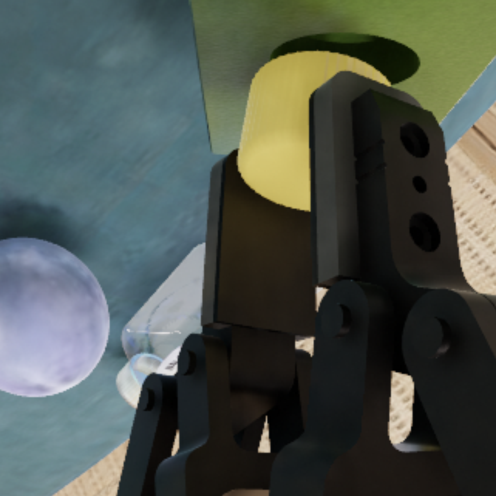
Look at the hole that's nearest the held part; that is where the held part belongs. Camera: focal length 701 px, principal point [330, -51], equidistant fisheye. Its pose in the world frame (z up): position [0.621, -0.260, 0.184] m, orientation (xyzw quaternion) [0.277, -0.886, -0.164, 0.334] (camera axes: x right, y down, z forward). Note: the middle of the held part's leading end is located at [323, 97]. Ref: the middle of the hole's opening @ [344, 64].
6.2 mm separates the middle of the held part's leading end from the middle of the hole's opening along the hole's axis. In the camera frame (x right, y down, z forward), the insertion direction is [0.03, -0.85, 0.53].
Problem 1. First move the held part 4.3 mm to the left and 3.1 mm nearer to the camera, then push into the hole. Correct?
No. That move goes the wrong way. Swing the held part's rear end 3° to the right and 17° further from the camera, pivoting on its leading end. Move the held part 4.3 mm to the right and 3.1 mm nearer to the camera. Then push it straight in.
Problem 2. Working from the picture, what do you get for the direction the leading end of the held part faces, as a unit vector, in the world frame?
[-0.32, -0.49, -0.81]
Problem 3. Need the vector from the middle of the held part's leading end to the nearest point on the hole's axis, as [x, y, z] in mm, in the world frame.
[-0.3, -4.0, 3.4]
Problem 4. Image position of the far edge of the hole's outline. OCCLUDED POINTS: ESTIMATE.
[343, 90]
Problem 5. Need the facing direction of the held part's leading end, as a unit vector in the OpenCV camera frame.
[0.09, -0.65, 0.75]
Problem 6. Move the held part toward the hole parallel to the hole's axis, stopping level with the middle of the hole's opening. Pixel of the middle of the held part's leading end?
[324, 69]
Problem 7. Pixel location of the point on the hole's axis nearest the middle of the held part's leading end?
[344, 92]
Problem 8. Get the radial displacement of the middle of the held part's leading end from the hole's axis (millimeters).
5.3 mm
